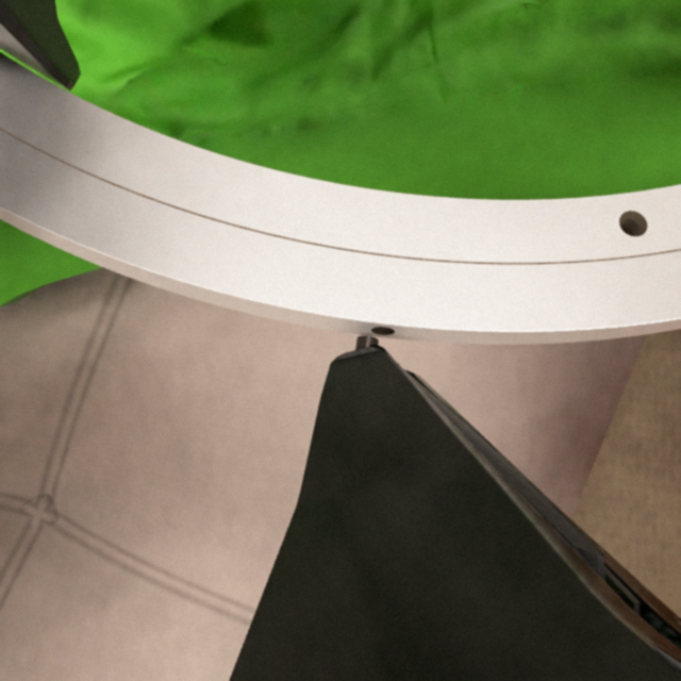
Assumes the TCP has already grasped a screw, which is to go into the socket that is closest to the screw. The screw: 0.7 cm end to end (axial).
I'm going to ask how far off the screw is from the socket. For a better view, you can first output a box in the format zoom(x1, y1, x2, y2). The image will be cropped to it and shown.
zoom(330, 280, 440, 390)
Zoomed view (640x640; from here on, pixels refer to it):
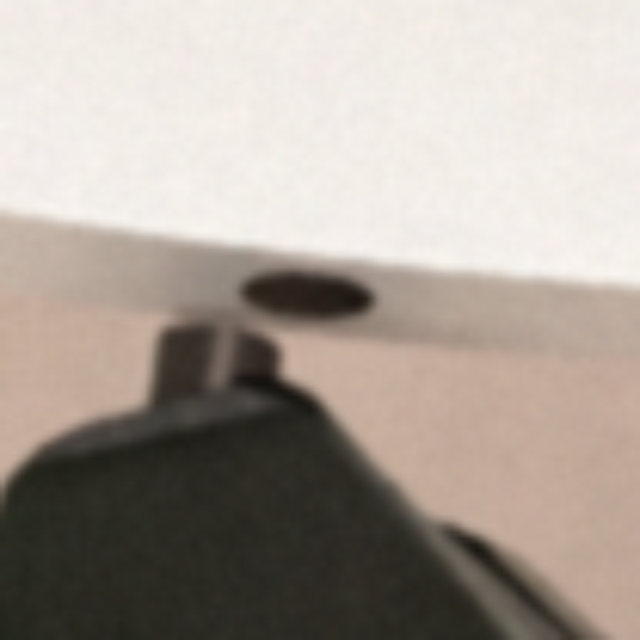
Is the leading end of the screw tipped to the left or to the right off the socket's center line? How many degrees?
2 degrees right
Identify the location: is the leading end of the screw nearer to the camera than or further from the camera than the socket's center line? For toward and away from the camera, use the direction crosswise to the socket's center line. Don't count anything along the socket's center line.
Further
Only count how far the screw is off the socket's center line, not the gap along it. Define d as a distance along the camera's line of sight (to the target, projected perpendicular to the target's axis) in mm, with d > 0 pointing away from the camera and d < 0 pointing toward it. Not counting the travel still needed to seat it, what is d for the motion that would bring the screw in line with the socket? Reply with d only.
-2.1
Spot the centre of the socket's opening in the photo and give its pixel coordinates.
(307, 295)
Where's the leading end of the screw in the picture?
(219, 344)
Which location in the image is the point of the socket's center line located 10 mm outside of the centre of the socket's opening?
(282, 588)
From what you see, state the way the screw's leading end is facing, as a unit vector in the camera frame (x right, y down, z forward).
[0.13, -0.94, 0.32]
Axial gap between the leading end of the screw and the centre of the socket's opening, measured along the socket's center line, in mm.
1.2 mm
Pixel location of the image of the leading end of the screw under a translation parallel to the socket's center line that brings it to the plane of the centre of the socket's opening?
(222, 310)
